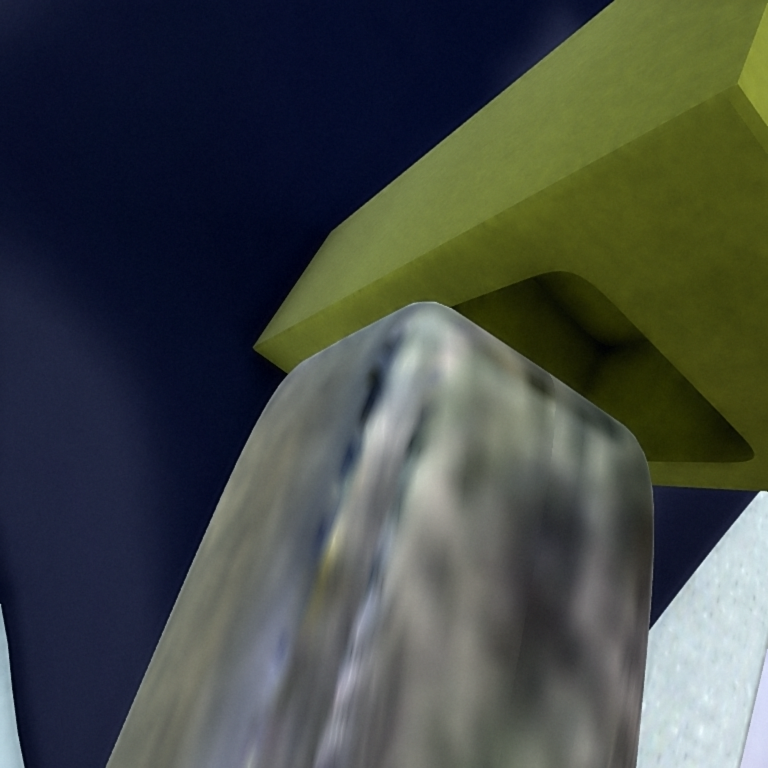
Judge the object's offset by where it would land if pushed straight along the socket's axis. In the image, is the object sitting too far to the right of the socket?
No
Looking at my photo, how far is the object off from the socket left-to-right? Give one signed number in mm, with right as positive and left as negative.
-16.0 mm
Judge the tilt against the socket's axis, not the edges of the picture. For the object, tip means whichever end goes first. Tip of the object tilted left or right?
Left
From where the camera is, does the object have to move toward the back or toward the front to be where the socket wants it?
back
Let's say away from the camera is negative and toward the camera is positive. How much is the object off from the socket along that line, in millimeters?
+17.3 mm
